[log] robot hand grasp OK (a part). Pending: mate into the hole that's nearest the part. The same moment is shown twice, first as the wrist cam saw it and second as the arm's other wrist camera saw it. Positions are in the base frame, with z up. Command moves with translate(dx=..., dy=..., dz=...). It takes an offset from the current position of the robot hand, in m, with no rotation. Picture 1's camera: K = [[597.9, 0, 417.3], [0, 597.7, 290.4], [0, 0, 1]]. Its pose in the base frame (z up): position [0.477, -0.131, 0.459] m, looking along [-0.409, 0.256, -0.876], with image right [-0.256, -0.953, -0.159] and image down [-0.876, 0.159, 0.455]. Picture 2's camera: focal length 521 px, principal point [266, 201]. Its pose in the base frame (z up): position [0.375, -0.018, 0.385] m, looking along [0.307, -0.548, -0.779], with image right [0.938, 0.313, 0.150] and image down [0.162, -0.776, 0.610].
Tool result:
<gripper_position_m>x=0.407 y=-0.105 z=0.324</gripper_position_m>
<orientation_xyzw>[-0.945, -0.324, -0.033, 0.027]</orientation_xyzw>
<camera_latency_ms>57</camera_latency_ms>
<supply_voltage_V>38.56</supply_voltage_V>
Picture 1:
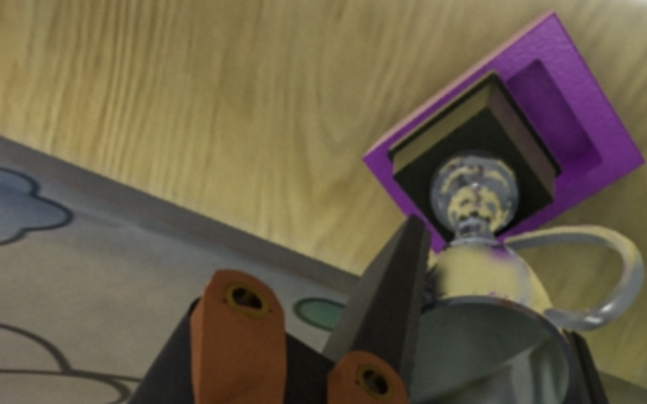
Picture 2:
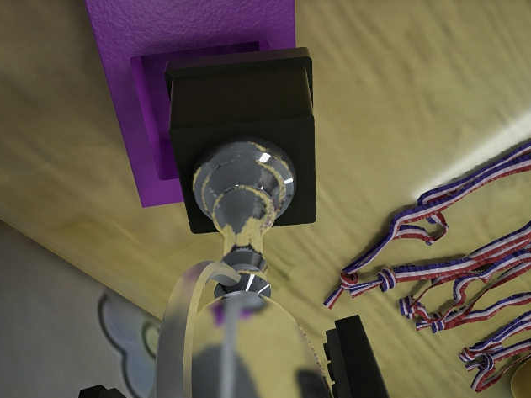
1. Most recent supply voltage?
38.56 V

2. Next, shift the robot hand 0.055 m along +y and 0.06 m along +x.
translate(dx=0.060, dy=0.055, dz=0.000)

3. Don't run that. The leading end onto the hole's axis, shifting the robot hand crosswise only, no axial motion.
translate(dx=-0.007, dy=-0.014, dz=0.000)
